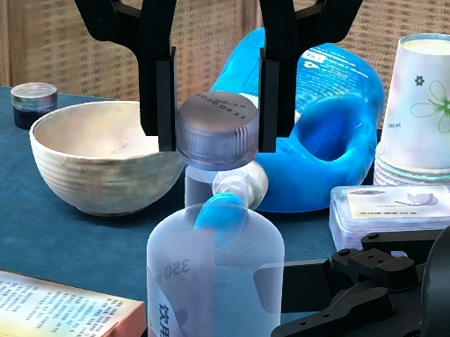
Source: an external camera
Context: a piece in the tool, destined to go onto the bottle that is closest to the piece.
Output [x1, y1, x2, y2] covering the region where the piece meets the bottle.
[140, 70, 270, 200]
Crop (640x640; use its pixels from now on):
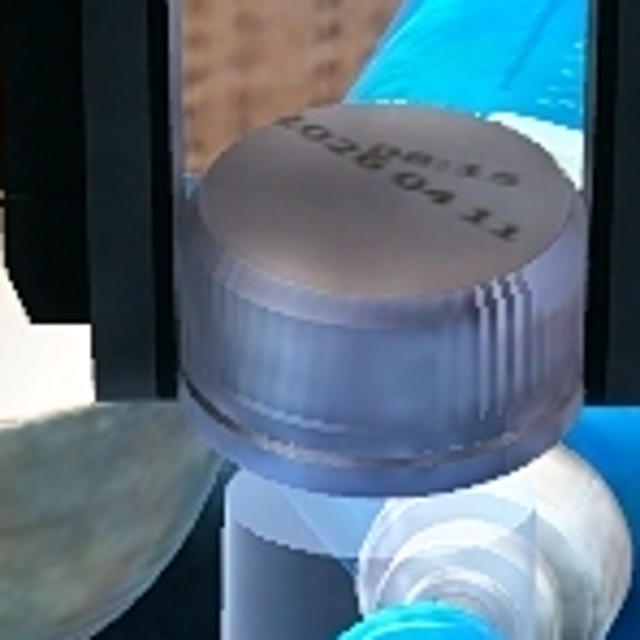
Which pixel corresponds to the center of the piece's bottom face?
[383, 383]
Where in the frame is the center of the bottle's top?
[380, 495]
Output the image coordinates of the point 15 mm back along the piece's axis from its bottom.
[382, 225]
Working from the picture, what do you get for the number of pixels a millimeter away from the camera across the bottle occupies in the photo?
5.0
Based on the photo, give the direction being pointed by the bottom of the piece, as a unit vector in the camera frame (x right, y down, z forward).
[0.00, 0.82, 0.57]
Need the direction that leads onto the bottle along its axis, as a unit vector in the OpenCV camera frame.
[-0.01, 0.92, 0.40]
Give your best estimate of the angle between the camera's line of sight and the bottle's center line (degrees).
67°
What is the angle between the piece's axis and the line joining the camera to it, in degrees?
56°
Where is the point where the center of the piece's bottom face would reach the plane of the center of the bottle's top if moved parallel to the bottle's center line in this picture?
[382, 471]
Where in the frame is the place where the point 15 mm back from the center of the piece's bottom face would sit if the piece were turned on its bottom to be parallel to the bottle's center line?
[383, 208]
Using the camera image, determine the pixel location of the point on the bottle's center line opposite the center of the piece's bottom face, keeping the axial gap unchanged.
[381, 406]
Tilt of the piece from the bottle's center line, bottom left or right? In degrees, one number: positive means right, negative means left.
0
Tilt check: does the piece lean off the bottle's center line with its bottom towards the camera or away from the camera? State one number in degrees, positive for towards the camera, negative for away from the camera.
-12
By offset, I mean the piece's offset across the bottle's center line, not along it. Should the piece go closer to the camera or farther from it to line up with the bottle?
Closer
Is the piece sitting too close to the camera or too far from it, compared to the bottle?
Too far
